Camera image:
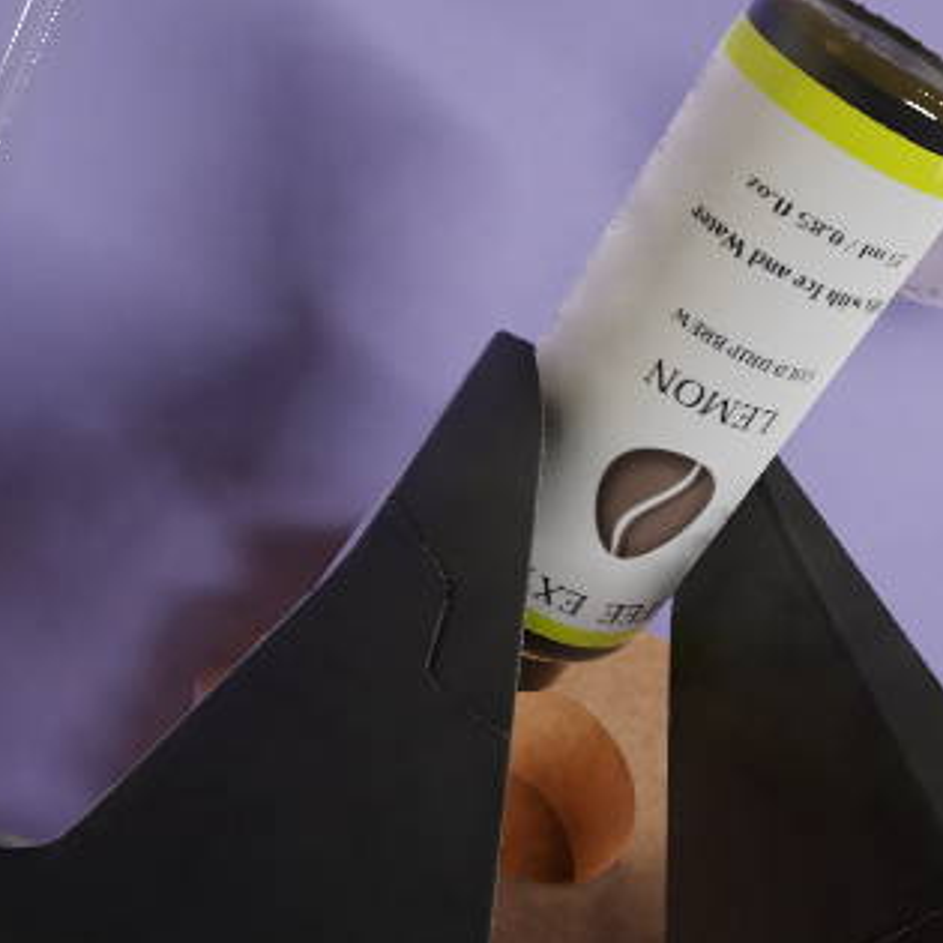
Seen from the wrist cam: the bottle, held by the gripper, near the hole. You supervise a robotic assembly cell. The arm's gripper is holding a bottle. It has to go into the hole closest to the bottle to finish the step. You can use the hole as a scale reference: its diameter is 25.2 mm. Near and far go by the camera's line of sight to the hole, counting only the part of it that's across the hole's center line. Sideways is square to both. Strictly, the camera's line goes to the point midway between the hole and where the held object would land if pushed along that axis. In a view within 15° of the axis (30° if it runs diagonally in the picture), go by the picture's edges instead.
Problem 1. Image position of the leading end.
(499, 630)
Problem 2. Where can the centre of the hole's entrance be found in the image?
(535, 776)
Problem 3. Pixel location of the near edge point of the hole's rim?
(482, 858)
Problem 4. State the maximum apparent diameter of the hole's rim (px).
228 px
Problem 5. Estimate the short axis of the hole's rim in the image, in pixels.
179 px
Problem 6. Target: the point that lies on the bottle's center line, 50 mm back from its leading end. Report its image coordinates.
(759, 241)
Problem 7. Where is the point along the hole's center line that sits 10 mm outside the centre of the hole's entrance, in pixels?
(574, 725)
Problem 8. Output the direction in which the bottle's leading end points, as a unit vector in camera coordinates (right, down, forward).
[-0.49, 0.76, 0.42]
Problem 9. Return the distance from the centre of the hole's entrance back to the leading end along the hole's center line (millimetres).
17.9 mm
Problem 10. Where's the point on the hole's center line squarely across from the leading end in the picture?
(606, 683)
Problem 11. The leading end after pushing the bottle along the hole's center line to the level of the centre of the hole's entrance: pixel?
(435, 727)
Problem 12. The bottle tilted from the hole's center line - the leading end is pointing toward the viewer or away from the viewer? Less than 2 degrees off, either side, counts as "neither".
Toward
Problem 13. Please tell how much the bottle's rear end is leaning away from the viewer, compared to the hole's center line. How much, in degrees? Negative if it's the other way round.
7
